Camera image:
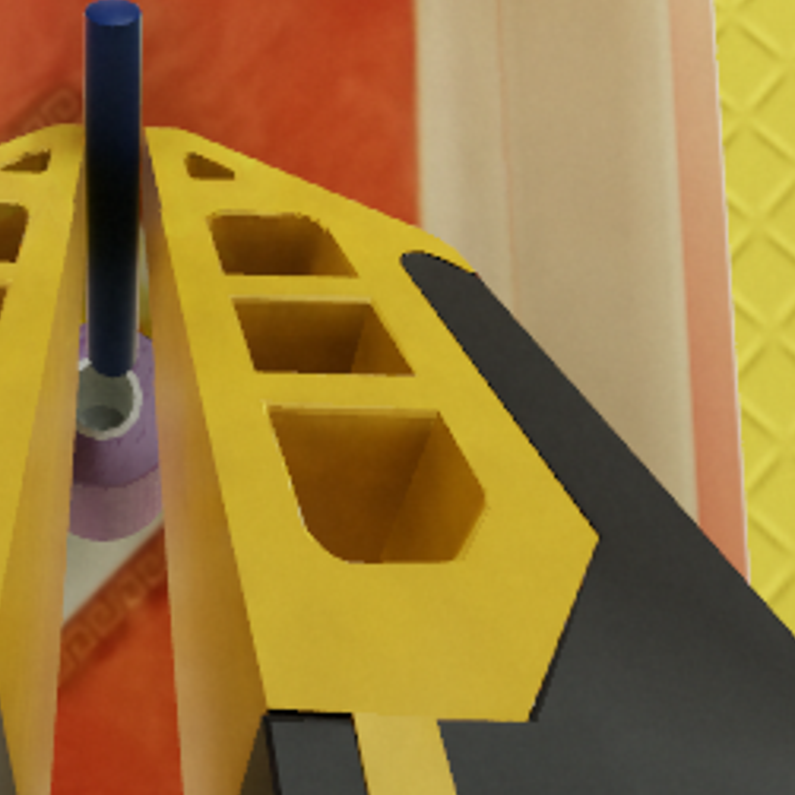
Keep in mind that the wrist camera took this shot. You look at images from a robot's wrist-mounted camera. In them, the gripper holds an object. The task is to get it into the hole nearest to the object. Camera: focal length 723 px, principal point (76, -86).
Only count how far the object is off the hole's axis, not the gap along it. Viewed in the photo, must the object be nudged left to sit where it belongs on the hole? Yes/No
Yes
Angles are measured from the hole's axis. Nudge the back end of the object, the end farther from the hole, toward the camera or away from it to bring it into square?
Toward the camera
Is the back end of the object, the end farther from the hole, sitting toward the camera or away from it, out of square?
Away from it
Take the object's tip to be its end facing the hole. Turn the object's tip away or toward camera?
away
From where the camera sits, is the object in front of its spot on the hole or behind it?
in front
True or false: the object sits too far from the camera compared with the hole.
False
